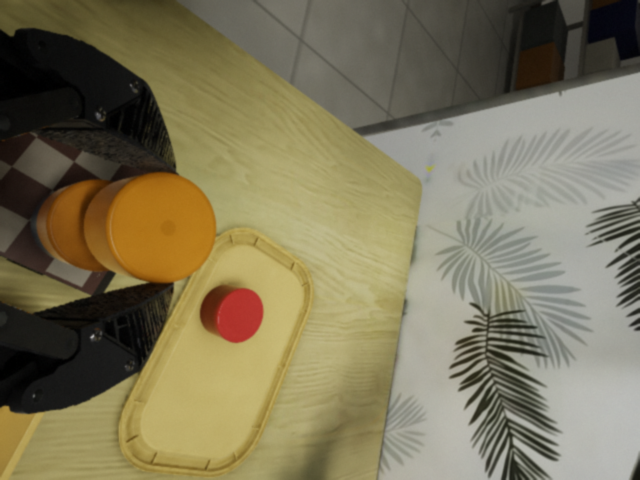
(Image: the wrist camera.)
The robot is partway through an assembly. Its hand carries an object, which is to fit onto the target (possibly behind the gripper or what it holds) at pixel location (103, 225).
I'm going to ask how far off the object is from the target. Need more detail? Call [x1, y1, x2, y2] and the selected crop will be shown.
[0, 80, 210, 290]
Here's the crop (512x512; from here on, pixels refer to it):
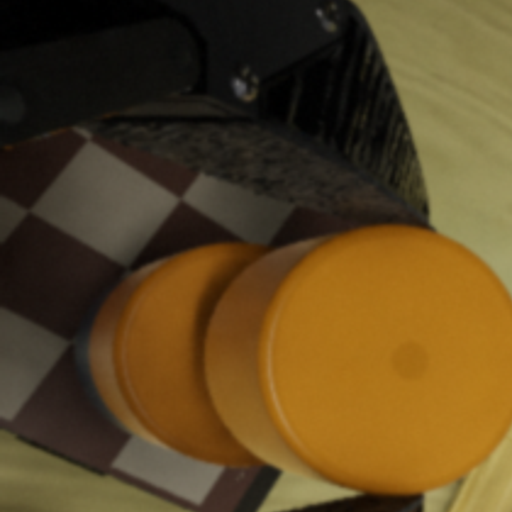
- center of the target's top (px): (252, 355)
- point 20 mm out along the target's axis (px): (277, 356)
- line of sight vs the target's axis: 15°
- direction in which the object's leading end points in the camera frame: [-0.72, -0.03, 0.69]
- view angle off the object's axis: 20°
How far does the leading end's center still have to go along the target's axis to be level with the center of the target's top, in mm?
Hard to tell from nearly end-on: probably 16 to 42 mm. A look from the side would settle it.
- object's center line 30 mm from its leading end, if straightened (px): (391, 361)
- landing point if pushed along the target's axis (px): (298, 358)
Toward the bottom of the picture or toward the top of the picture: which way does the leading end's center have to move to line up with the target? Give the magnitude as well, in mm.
0 mm
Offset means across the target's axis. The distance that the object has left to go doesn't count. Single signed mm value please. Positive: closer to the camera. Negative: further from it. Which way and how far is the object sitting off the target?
-10
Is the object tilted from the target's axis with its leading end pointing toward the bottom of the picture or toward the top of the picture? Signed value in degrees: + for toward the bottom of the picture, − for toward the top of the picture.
0
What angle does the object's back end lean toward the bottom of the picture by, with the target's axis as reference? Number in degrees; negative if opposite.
0
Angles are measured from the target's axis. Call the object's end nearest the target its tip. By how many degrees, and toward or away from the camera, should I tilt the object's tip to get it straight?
2 degrees, away from the camera.
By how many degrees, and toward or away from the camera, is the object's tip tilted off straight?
2 degrees, toward the camera.
